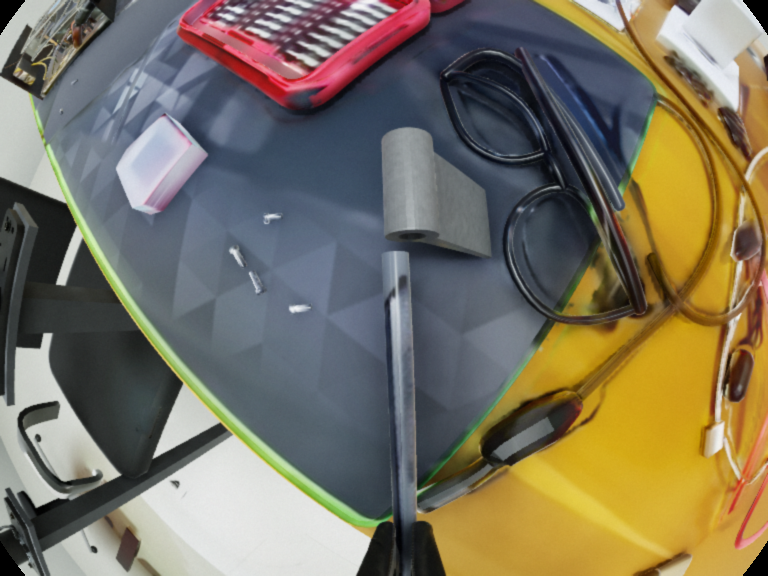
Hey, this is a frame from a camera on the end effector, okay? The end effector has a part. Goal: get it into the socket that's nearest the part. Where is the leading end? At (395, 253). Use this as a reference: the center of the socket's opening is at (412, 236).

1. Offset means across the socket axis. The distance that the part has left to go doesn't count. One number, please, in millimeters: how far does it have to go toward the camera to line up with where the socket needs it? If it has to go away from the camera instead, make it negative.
-4.0 mm

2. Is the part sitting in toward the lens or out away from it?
in

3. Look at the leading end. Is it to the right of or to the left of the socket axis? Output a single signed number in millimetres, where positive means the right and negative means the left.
-4.9

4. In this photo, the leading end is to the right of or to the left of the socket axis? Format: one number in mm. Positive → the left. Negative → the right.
4.9

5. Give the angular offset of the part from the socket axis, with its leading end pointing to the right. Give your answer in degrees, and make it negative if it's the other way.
-1

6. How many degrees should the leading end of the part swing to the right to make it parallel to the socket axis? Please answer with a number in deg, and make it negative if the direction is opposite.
1

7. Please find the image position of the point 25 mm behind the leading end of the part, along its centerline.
(399, 348)

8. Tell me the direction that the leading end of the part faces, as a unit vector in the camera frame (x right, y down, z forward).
[-0.04, -1.00, 0.08]

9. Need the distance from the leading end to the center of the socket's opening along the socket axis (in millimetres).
5.4

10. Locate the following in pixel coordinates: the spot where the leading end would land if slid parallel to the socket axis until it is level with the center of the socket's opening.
(394, 233)

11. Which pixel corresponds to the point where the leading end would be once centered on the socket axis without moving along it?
(413, 255)
